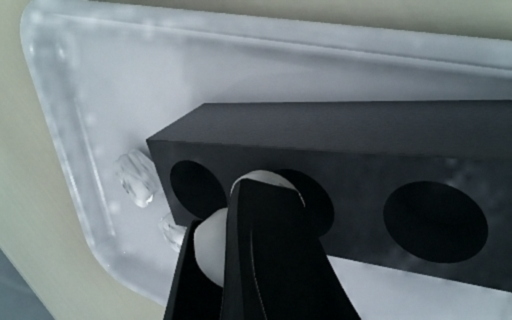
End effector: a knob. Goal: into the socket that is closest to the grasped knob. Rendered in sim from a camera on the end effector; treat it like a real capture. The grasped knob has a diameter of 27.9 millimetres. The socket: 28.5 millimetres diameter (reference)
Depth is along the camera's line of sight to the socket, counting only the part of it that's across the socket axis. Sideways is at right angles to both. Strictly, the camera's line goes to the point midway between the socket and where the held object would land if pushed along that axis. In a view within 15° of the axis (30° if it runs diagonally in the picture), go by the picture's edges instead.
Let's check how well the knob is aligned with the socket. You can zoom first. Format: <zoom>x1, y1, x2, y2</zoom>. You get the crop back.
<zoom>180, 130, 370, 320</zoom>
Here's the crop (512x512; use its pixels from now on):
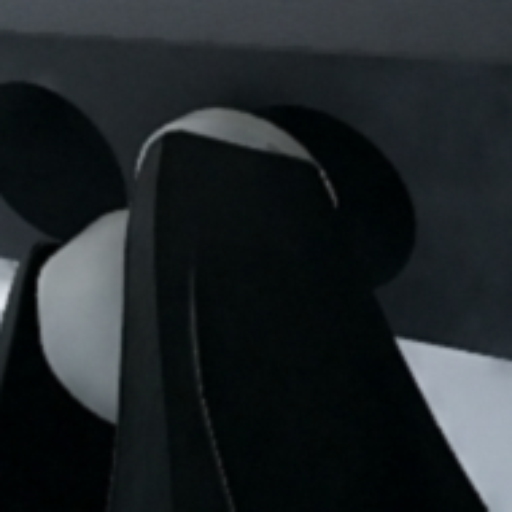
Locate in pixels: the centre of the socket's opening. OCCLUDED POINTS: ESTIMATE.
(311, 201)
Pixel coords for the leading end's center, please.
(245, 194)
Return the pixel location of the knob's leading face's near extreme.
(293, 135)
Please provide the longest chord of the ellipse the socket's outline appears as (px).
224
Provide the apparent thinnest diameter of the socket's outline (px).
158
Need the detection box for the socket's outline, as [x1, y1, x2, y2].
[216, 105, 416, 292]
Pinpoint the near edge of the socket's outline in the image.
(368, 138)
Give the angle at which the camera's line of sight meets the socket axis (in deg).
45
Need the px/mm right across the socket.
7.8
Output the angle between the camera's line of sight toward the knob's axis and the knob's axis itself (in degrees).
47
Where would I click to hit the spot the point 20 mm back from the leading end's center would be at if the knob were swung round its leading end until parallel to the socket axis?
(161, 286)
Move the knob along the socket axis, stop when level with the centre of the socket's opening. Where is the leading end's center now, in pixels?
(258, 179)
